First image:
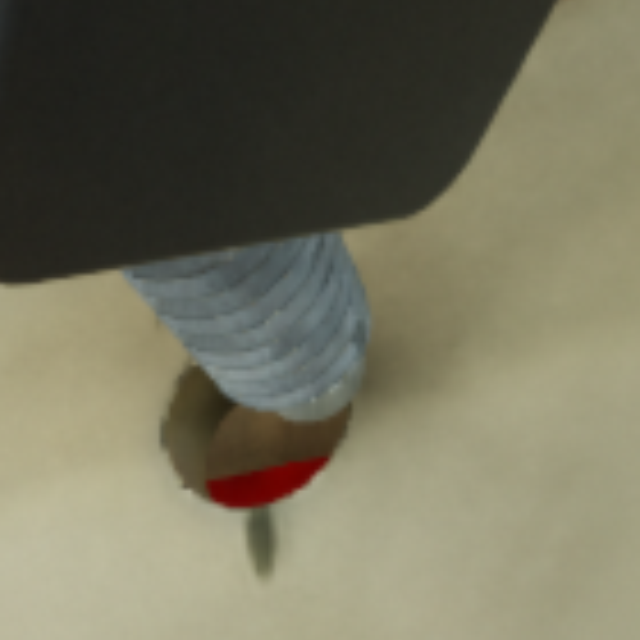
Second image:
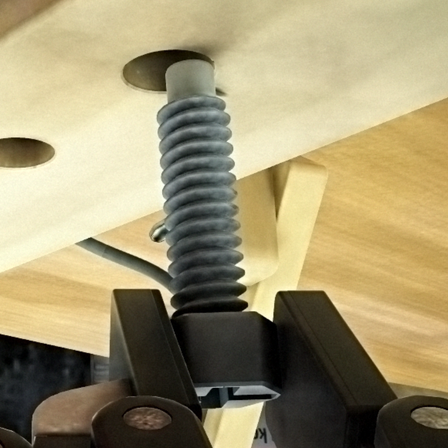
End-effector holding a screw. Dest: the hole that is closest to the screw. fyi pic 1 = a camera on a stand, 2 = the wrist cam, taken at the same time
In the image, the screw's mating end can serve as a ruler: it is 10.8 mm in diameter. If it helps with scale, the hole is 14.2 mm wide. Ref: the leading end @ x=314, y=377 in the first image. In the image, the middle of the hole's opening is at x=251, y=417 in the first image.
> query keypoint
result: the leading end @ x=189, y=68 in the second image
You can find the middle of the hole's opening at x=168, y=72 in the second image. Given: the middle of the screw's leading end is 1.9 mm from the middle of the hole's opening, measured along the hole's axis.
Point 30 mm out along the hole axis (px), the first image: x=88, y=215
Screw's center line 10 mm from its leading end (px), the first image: x=279, y=322
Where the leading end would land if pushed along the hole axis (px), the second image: x=188, y=57
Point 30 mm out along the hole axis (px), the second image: x=177, y=252

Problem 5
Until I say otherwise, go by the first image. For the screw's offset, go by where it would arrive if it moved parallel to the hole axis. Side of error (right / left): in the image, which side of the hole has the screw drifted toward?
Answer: Right

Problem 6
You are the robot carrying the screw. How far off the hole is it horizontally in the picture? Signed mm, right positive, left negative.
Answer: +5.3 mm

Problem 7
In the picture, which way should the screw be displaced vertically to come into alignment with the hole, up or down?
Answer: Down

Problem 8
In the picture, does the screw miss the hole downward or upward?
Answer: It misses upward in the picture.
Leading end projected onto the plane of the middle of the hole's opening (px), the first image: x=320, y=387
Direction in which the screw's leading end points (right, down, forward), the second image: [-0.03, -0.95, 0.30]

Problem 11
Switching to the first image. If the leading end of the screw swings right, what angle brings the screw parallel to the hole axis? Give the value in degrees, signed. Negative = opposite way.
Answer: 0
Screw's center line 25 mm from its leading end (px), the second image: x=202, y=222

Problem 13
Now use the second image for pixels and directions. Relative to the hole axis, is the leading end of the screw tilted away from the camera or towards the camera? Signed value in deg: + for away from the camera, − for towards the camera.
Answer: -1

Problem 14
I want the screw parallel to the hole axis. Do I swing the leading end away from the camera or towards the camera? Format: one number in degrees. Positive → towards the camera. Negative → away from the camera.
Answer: -1

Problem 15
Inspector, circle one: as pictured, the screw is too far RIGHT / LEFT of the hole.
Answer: Right

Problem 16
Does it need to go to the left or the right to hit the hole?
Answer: left
